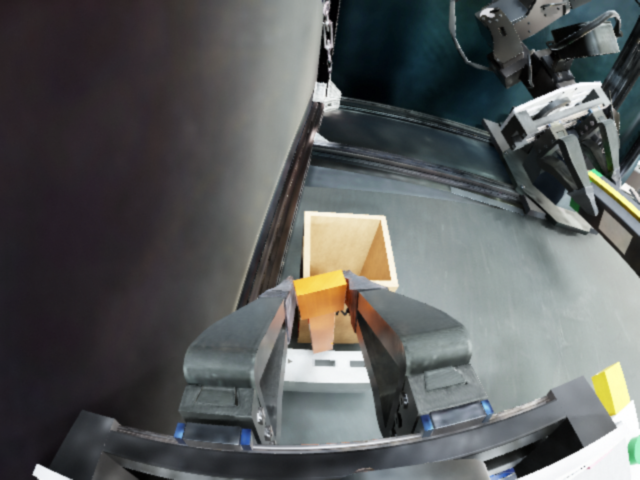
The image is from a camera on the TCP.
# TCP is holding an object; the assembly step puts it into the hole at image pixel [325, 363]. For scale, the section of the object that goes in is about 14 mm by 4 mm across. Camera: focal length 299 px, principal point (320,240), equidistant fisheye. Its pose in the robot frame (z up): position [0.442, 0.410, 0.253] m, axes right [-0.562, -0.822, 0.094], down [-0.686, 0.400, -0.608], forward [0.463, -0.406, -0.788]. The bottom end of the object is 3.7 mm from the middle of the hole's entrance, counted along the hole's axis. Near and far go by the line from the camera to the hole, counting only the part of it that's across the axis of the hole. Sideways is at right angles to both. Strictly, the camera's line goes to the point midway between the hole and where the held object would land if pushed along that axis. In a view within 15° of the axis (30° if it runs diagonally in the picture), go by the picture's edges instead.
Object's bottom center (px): (322,349)
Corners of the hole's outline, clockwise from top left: (314,359), (335,360), (335,366), (314,365)
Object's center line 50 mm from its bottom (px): (321,322)
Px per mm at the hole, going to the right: 1.4
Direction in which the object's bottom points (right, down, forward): [0.02, 0.62, 0.78]
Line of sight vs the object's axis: 17.6 degrees
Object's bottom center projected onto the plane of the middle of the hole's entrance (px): (322,350)
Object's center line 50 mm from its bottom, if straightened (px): (331,323)

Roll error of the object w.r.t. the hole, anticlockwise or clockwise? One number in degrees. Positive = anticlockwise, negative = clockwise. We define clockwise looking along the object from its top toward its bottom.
15.5

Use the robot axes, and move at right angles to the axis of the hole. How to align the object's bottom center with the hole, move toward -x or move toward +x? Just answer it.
-x

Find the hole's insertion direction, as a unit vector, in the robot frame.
[0.00, 0.00, -1.00]

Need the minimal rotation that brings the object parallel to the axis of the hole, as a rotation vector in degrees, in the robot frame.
[5, -4, 0]

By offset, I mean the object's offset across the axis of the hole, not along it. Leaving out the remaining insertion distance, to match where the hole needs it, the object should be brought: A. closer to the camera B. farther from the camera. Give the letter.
A

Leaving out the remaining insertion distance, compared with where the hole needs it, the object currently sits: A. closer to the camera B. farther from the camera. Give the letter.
B

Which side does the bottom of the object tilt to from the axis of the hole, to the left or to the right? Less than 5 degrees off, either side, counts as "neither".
Right

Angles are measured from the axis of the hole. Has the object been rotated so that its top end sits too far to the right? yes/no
no

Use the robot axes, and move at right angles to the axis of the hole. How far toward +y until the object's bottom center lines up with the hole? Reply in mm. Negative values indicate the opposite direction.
4

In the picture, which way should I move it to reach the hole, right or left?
right

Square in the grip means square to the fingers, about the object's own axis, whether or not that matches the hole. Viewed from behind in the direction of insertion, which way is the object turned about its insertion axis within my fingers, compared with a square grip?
Anticlockwise

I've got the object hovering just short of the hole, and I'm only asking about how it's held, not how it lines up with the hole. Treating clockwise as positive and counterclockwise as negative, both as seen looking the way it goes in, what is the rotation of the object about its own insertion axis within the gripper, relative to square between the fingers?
-11.9°
